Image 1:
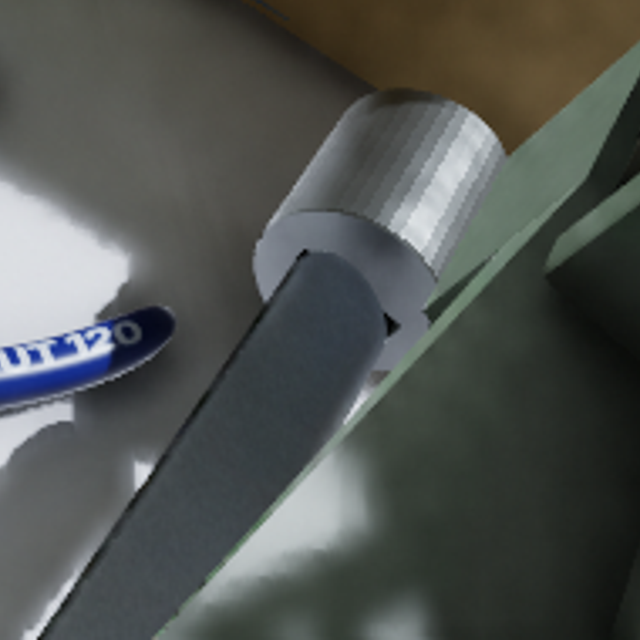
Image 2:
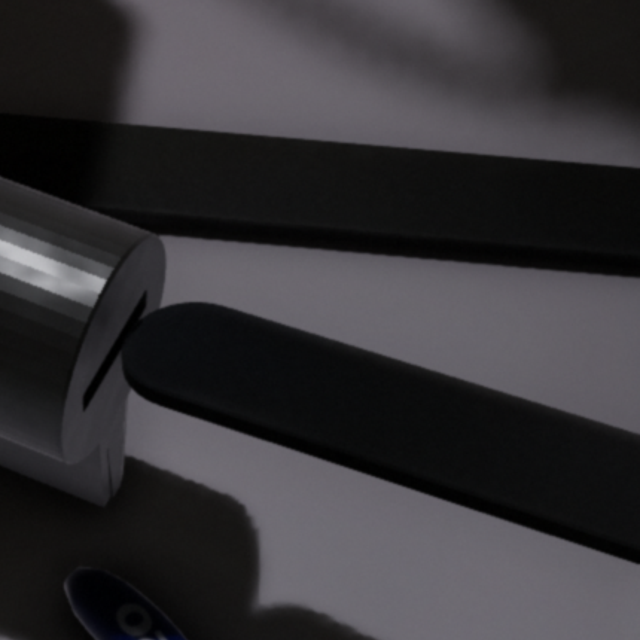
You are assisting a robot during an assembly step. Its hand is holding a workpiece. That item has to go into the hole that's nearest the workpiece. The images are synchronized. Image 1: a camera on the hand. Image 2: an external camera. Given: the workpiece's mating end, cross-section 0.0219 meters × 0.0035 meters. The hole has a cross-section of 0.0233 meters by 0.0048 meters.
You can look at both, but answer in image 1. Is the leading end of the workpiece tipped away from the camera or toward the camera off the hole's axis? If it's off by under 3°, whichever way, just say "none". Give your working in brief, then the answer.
If it were straight, the workpiece would be seen about 46° from end-on
It's seen about 37° from end-on
Its tail end leans 46 - 37 = 9° toward the camera, so its leading end points away from the camera
=> Away
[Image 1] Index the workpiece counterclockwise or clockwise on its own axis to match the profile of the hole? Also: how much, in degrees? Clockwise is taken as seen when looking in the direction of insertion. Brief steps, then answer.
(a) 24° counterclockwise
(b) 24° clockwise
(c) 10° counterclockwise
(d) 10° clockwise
Across its leading end, its midline runs from (336, 255) to (375, 300)
Matched to the hole, that would run from (333, 257) to (379, 297)
So it's rolled about 10° clockwise
=> c
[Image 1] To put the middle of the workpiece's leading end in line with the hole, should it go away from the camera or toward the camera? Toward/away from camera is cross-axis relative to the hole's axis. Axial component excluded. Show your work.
Image 1: leading end at (356, 277), hole at (347, 293)
Image 2: leading end at (130, 335), hole at (115, 350)
Let g be the gap along the axis, d the offset away from image 1's camera, and s the offset to the right in image 1
s ≈ -0.1 mm
In image 1 it looks -3.3 mm out along the axis: 0.73 g + 0.69 d = -3.3
In image 2 it looks 1.4 mm out along the axis: 0.97 g + 0.24 d + 0.09 s = 1.4
Solving: g = 3.6 mm, d = -8.6 mm
=> Away
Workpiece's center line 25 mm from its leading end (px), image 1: (309, 353)
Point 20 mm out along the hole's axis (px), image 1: (305, 364)
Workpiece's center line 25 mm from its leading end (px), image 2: (275, 381)
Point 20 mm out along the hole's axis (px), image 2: (230, 395)
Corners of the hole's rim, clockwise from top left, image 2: (146, 288), (146, 306), (83, 413), (82, 396)
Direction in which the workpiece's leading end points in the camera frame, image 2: [-0.86, -0.28, 0.42]
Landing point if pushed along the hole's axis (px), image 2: (109, 327)
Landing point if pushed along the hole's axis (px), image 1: (363, 265)
